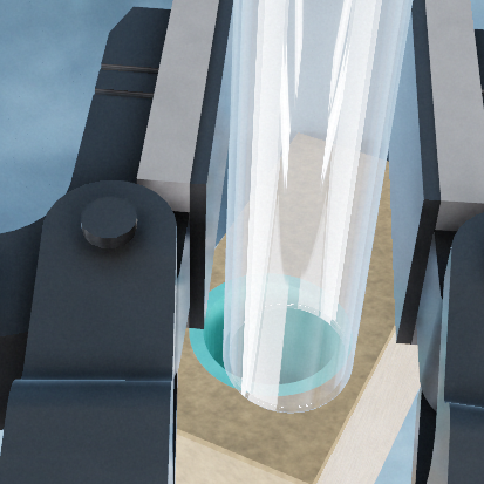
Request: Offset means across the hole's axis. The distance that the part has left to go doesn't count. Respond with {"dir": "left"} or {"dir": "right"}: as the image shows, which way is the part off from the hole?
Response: {"dir": "right"}
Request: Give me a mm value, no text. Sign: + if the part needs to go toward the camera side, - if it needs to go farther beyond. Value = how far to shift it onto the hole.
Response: -6.4
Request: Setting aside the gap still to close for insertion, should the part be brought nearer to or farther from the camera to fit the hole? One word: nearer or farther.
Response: farther
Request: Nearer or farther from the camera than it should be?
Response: nearer
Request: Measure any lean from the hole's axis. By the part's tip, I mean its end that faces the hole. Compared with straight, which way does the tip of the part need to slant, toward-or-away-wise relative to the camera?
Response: Toward the camera
